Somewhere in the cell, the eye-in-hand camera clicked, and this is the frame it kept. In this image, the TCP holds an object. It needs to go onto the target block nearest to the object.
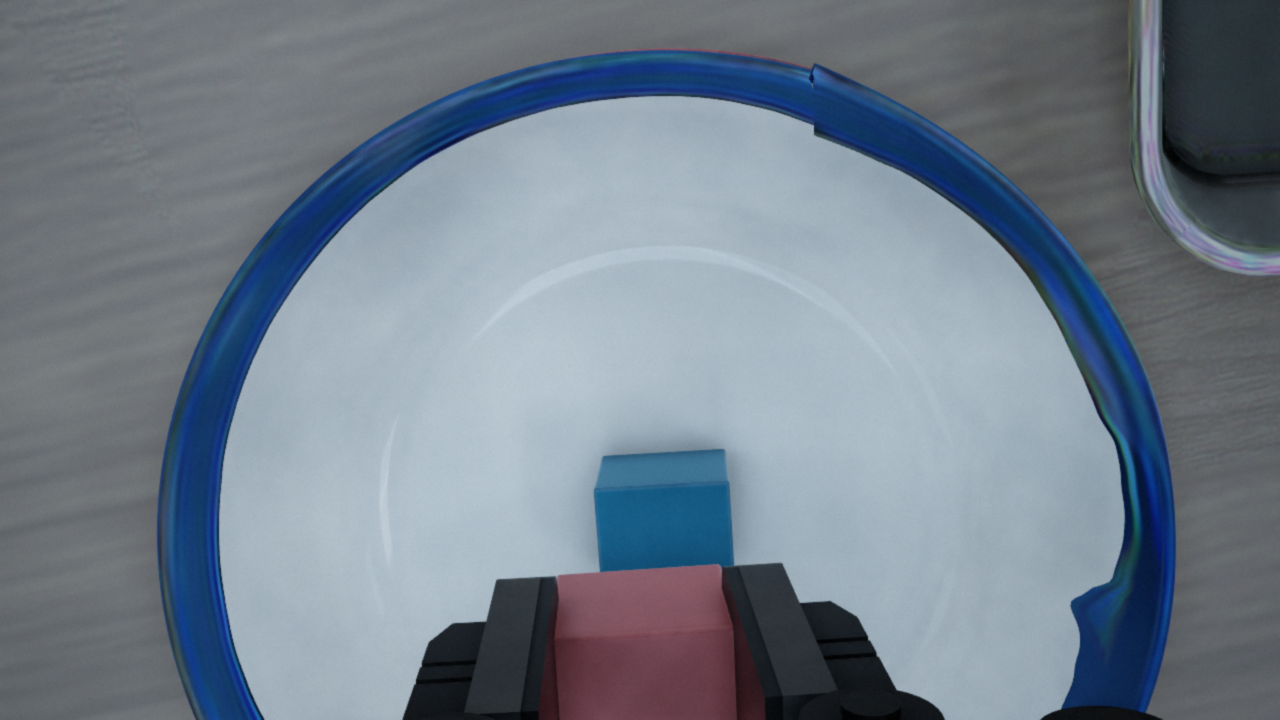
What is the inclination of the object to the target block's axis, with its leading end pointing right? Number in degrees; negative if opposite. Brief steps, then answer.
Leading end at (643, 644)
20 mm back along its center line: (647, 716)
If it were straight, that would be at (637, 715)
The difference has a component of 9.8 px right
At about 9.13 px/mm, that's 9.8 / 9.13 = 1.1 mm
Its tail end leans asin(1.1 / 20) = 3° that way, so its leading end points left
Final answer: -3
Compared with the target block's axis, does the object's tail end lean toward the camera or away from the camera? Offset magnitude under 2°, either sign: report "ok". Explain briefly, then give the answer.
Leading end at (643, 644)
20 mm back along its center line: (647, 716)
If it were straight, that would be at (637, 715)
The difference has a component of 0.5 px away from the camera
At about 8.53 px/mm, that's 0.5 / 8.53 = 0.1 mm
Its tail end leans asin(0.1 / 20) = 0° that way
Final answer: ok
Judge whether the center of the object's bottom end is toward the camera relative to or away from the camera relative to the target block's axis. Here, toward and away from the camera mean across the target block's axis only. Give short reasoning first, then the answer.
Leading end at (643, 644), target block at (665, 550)
Gap along the axis ≈ 33.4 mm
Pushed straight on, it lands at (650, 556)
Its miss has a component of 6.4 px away from the camera
Scale that way ≈ 6.42 px/mm
Offset = 6.4 / 6.42 = 1.0 mm
Final answer: Away
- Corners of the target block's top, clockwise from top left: (592, 488), (730, 480), (737, 612), (602, 619)
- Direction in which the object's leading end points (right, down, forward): [-0.02, -0.19, 0.98]
